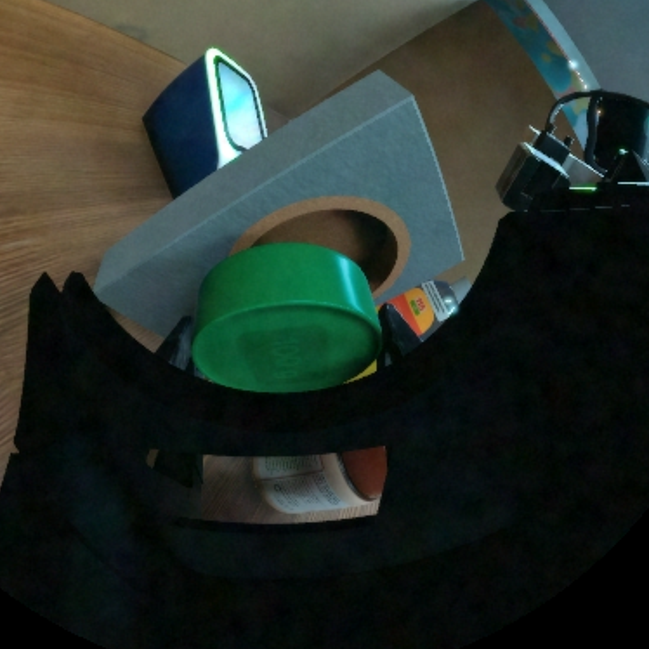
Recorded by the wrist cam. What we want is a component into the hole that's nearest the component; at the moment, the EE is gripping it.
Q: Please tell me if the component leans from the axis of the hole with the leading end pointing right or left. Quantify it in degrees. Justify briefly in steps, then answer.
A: Leading end at (283, 307)
20 mm back along its center line: (287, 351)
If it were straight, that would be at (290, 353)
The difference has a component of 2.7 px left
At about 2.86 px/mm, that's 2.7 / 2.86 = 0.9 mm
Its rear end leans asin(0.9 / 20) = 3° that way, so its leading end points right
=> Right, 3°
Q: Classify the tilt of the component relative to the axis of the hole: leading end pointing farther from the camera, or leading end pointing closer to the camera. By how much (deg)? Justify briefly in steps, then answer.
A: If it were straight, the component would be seen about 57° from end-on
It's seen about 52° from end-on
Its rear end leans 57 - 52 = 5° closer to the camera, so its leading end points farther from the camera
=> Farther, 5°
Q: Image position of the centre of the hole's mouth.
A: (321, 272)
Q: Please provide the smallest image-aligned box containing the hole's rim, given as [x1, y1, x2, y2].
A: [239, 209, 397, 316]
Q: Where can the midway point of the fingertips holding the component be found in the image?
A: (285, 323)
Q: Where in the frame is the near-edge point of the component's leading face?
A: (266, 243)
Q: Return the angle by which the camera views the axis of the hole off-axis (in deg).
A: 52°
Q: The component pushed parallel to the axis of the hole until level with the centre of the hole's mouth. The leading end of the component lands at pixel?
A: (279, 278)
